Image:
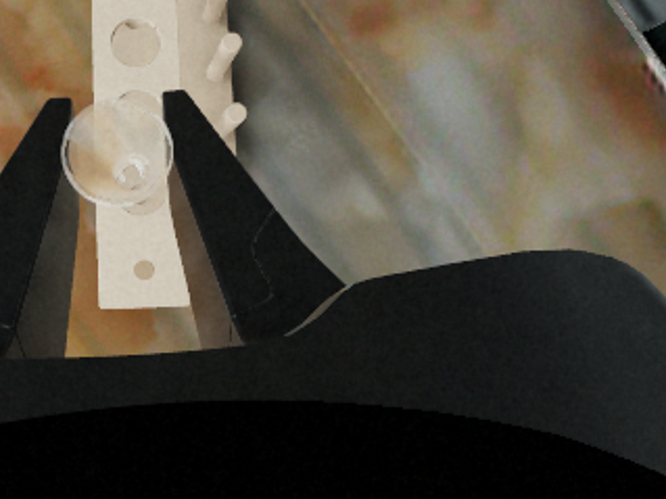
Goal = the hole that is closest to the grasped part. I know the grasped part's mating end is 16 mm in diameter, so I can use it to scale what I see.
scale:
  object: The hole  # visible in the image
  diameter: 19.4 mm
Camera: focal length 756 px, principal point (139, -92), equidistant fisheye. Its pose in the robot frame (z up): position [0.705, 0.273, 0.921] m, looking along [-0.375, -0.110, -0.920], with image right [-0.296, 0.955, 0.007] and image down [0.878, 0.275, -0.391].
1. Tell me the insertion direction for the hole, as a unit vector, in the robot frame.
[0.00, 0.00, -1.00]

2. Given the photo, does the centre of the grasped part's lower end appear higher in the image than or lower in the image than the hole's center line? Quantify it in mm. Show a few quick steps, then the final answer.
Leading end at (132, 172), hole at (141, 189)
Gap along the axis ≈ 3.1 mm
Pushed straight in, it lands at (132, 172)
Its miss has a component of 16.8 px up in the image
Scale that way ≈ 2.61 px/mm
Offset = 16.8 / 2.61 = 6.4 mm
Answer: Higher, 6.4 mm

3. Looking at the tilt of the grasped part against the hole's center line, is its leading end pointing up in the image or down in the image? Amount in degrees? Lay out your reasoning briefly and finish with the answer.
Leading end at (132, 172)
50 mm back along its center line: (130, 169)
If it were straight, that would be at (132, 163)
The difference has a component of 5.7 px down in the image
At about 3.19 px/mm, that's 5.7 / 3.19 = 1.8 mm
Its rear end leans asin(1.8 / 50) = 2° that way, so its leading end points up in the image
Answer: Up, 2 deg

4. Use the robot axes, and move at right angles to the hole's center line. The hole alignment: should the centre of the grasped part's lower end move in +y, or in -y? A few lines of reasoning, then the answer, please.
Move right ≈ 3.2 mm, along [-0.30, 0.96, 0.00]
Move down in the image ≈ 6.4 mm, along [0.96, 0.30, 0.00]
y: 3.2 × 0.96 + 6.4 × 0.3 = 5.0 mm
Answer: +y

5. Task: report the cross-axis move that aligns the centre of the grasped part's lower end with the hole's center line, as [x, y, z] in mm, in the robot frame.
[5.2, 4.9, 0.0]

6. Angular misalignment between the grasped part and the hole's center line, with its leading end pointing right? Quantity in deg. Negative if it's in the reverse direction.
1

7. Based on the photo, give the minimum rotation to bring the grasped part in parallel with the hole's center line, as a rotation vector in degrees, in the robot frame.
[0, -2, 0]

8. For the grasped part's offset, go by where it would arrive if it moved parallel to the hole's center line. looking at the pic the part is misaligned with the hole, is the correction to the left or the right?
to the right

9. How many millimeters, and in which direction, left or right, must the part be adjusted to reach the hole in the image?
3.2 mm, right

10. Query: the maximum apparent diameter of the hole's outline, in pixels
53 px

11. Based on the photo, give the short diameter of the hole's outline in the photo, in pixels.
51 px

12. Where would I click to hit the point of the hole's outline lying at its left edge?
(114, 189)

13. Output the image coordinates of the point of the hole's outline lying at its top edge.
(141, 163)

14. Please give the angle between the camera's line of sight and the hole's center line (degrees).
2 deg
